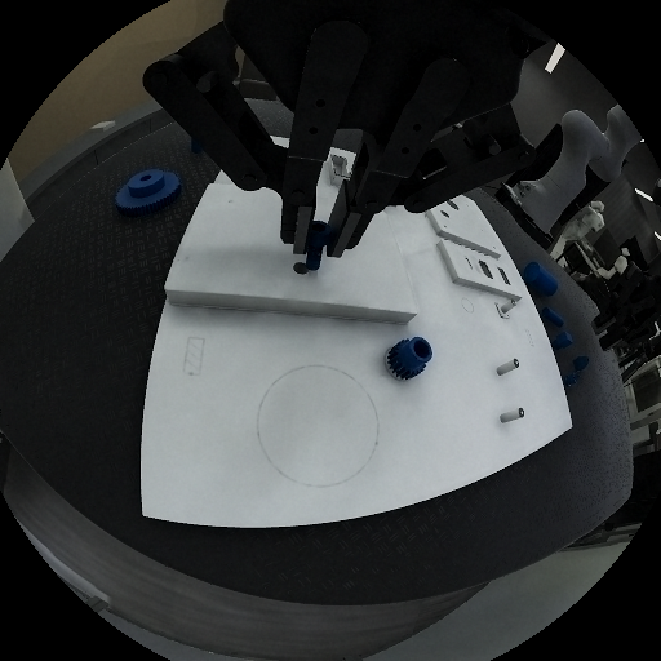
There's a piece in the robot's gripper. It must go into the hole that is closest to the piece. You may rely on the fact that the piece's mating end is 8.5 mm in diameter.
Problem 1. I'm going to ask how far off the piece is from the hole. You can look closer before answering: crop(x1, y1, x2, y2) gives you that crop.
crop(250, 200, 380, 330)
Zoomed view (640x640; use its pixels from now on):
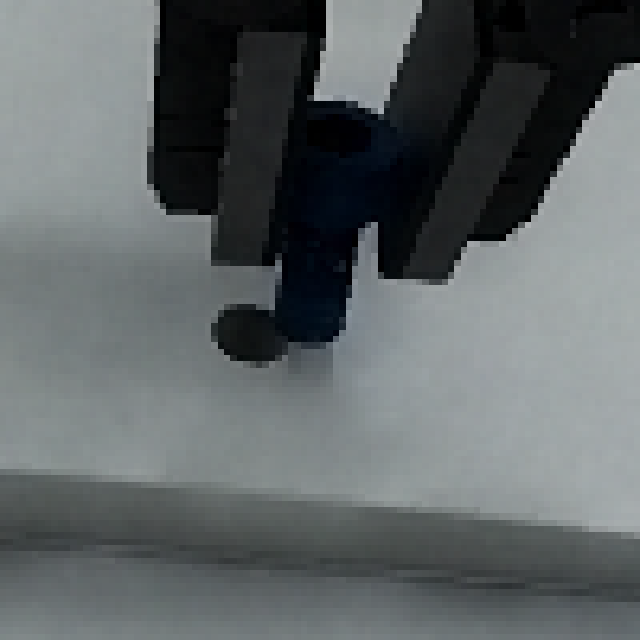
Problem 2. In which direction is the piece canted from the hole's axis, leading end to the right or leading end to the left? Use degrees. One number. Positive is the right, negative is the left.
7
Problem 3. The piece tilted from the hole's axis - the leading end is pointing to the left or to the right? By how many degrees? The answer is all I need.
Right, 7°
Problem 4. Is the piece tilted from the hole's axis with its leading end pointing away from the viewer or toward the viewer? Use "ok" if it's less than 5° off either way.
ok
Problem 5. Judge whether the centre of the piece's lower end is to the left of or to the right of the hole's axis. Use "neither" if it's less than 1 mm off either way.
Right
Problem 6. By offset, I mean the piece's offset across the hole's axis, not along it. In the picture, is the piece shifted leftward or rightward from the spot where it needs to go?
It's shifted rightward.
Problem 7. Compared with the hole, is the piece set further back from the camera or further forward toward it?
Further back
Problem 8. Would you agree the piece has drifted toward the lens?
No
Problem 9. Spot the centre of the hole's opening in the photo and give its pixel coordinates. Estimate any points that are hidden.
(251, 333)
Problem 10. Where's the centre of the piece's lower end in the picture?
(307, 324)
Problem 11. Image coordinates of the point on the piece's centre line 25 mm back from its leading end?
(337, 160)
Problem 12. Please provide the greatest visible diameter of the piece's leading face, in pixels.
70 px
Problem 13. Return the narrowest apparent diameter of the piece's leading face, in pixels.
49 px
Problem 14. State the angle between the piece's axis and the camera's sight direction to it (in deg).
45°
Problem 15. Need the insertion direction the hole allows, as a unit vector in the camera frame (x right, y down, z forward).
[-0.29, 0.46, 0.84]
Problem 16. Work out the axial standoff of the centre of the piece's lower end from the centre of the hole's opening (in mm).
1.4 mm
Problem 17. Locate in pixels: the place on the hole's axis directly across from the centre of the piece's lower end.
(253, 325)
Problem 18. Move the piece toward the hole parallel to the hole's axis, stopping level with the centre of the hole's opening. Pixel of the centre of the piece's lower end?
(305, 332)
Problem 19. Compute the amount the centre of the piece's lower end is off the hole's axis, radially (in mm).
6.6 mm
